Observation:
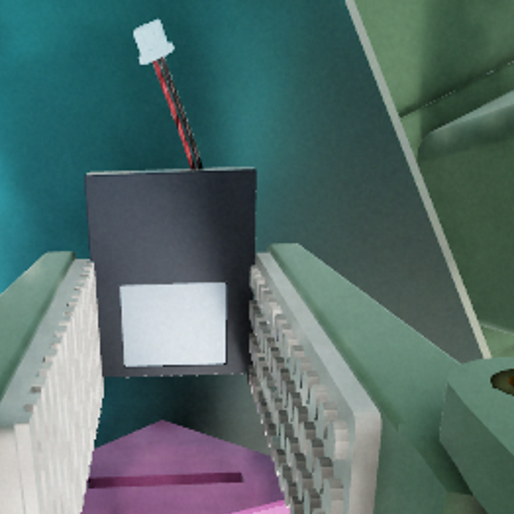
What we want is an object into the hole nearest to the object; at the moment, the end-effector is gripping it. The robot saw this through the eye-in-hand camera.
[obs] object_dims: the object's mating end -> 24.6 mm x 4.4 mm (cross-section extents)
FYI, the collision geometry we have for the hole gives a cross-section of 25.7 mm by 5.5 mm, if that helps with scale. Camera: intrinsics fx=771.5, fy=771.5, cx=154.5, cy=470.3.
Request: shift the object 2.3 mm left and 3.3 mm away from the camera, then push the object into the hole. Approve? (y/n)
No. That move goes the wrong way. Tilt the object's tail end 9° away from the camera, pivoting on its leading end. Move the object 2.3 mm left and 3.3 mm towards the camera. Then slide it straight in.
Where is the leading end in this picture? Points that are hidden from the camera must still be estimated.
(175, 371)
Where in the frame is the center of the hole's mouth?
(164, 480)
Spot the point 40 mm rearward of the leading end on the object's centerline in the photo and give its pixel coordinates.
(168, 97)
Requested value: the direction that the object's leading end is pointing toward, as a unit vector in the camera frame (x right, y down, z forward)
[0.04, 0.90, 0.44]
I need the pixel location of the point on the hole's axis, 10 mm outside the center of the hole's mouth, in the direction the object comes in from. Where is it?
(162, 421)
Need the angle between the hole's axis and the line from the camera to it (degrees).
72°
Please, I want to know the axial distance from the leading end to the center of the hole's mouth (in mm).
17.4 mm
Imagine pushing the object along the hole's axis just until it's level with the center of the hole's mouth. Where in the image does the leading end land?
(178, 473)
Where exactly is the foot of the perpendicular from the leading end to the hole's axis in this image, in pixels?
(160, 375)
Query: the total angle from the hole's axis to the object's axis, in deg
9°
